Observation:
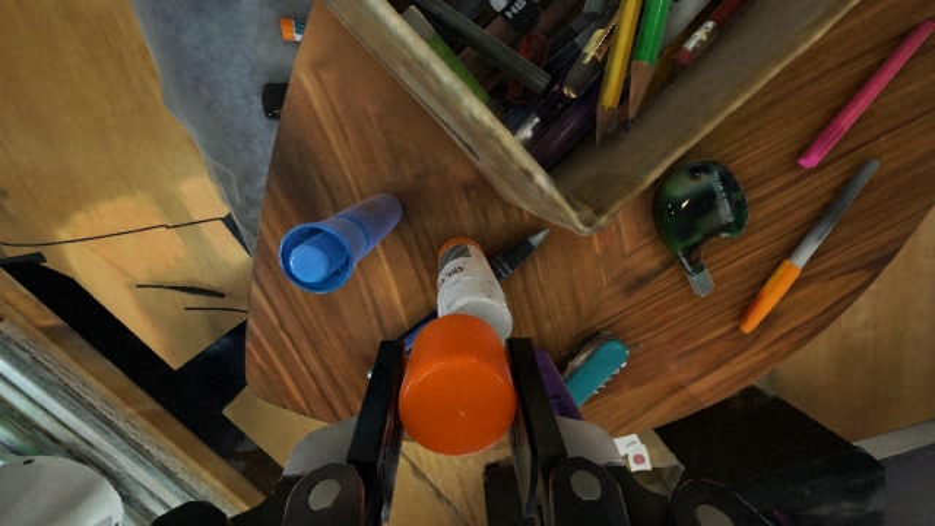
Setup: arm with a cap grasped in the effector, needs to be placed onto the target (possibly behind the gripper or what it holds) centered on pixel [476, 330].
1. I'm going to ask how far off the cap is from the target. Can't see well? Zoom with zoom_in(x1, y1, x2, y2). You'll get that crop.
zoom_in(340, 250, 520, 430)
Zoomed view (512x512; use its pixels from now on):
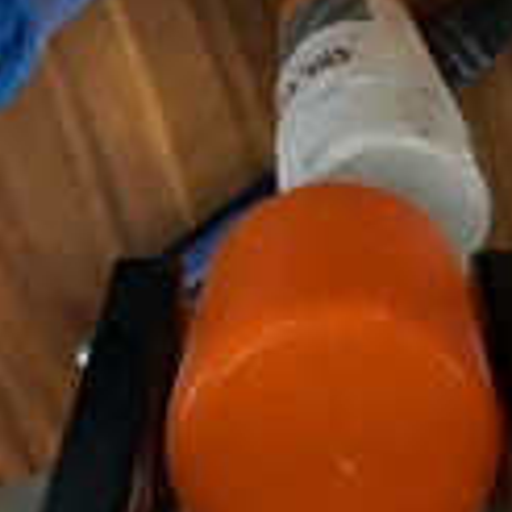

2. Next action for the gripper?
Shift the cap 7 mm to the right. Then slide it straight on.
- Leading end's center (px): (334, 302)
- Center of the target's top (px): (389, 229)
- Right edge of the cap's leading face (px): (464, 279)
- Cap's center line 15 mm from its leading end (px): (338, 384)
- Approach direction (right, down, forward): [-0.09, -0.26, 0.96]
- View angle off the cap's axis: 29 deg
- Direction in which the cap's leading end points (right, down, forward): [-0.05, -0.23, 0.97]
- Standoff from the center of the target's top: 12 mm
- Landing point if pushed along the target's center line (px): (328, 250)
